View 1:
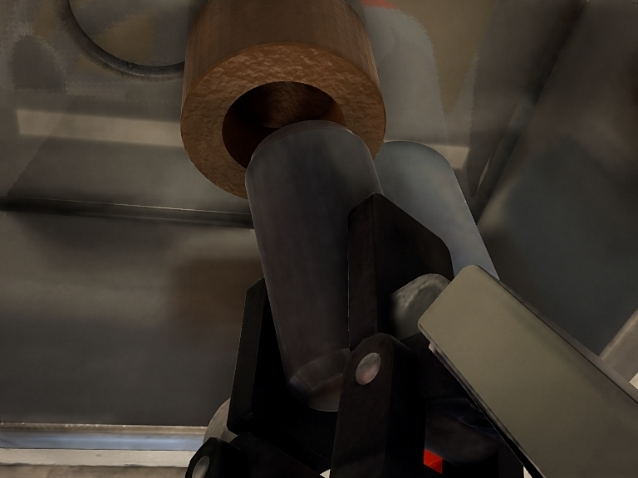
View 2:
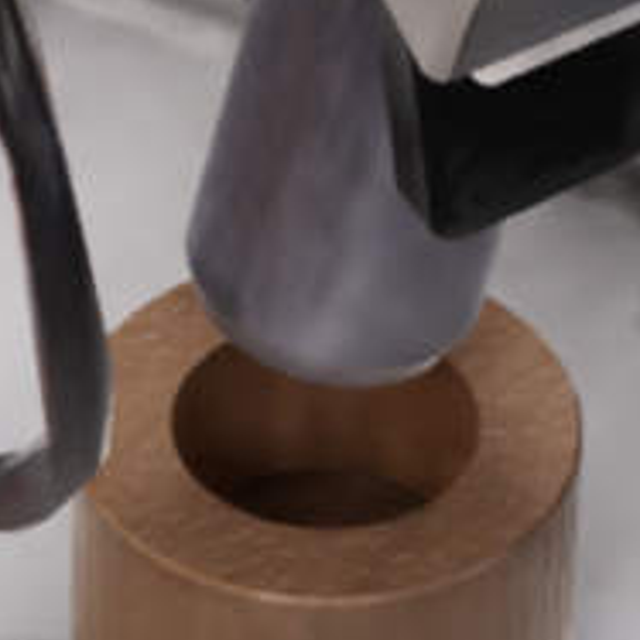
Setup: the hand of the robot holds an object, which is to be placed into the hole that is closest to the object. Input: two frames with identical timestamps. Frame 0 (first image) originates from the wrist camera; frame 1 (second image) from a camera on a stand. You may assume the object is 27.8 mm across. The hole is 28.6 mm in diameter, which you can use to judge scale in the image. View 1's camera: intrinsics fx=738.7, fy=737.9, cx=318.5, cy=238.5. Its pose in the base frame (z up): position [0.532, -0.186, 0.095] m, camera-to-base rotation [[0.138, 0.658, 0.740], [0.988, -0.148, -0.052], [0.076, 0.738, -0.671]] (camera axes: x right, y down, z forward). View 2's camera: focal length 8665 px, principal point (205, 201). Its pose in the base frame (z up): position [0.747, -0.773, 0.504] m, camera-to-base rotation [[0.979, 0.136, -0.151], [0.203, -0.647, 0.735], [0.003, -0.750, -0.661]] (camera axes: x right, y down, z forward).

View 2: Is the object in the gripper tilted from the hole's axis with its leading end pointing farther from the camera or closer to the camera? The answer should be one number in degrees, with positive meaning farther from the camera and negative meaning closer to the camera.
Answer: -4
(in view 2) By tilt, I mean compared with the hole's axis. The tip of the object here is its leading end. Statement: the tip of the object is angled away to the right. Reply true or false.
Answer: false
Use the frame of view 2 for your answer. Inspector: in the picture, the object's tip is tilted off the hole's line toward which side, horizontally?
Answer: Left
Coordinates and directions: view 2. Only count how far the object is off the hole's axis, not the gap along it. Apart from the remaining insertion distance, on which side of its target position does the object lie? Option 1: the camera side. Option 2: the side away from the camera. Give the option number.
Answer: 2
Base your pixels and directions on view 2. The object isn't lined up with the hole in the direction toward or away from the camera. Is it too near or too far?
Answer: Too far
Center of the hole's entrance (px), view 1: (284, 132)
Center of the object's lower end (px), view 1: (304, 156)
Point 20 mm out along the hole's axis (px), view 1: (288, 193)
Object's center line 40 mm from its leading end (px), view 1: (347, 318)
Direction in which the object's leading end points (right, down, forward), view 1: [-0.21, -0.83, 0.51]
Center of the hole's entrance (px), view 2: (325, 422)
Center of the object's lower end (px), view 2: (322, 304)
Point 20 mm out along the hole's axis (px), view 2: (328, 259)
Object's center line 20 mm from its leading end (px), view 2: (373, 133)
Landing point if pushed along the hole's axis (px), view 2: (321, 390)
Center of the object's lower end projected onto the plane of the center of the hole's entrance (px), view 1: (301, 125)
